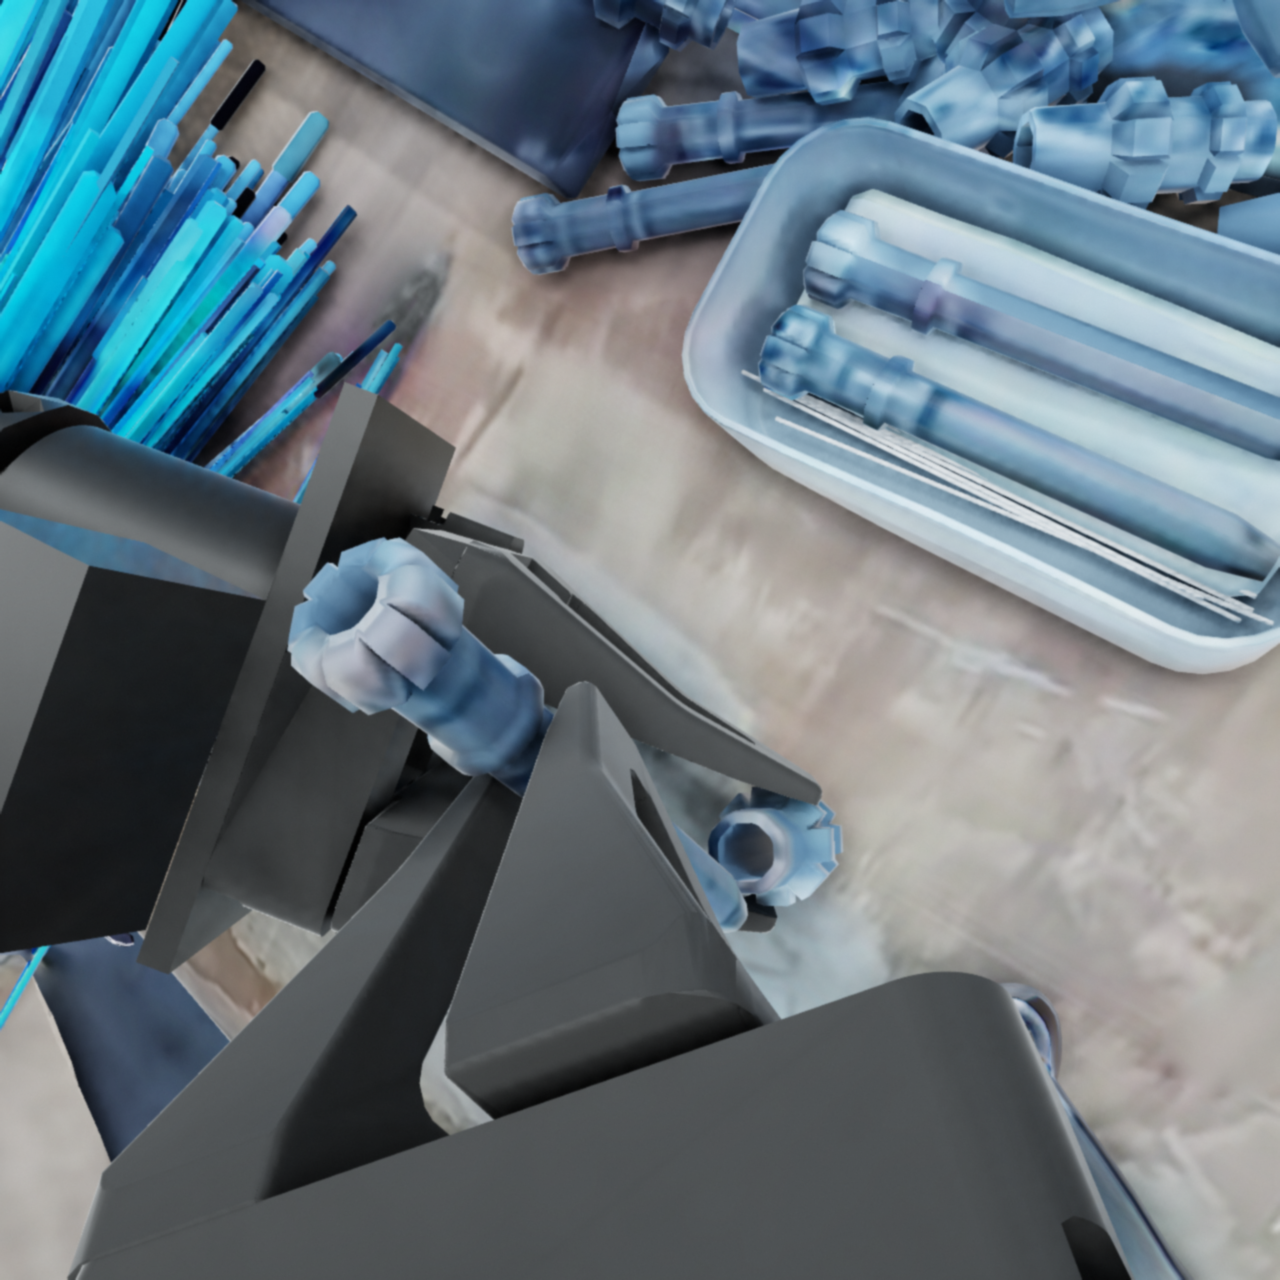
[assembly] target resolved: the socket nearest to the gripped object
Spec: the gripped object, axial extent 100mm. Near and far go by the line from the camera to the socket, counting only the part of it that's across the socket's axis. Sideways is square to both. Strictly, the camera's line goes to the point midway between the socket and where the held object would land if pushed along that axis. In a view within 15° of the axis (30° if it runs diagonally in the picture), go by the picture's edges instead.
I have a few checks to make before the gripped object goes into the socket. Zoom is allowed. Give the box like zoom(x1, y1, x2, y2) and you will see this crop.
zoom(620, 780, 910, 1070)
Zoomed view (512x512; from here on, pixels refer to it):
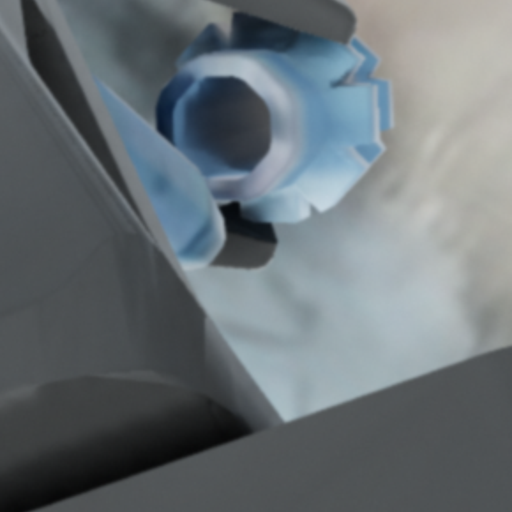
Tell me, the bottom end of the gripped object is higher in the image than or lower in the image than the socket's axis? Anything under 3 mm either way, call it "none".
Lower
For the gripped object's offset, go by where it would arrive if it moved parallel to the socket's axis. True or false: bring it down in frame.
False
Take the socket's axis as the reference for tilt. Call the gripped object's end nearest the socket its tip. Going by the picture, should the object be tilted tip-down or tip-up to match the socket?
tip-up
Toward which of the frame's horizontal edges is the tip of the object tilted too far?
Toward the bottom edge
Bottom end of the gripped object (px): (193, 235)
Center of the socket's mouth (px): (221, 127)
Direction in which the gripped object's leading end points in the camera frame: [0.45, 0.51, 0.73]
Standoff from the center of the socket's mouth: 9 mm
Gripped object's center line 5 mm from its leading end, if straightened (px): (176, 242)
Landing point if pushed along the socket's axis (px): (220, 224)
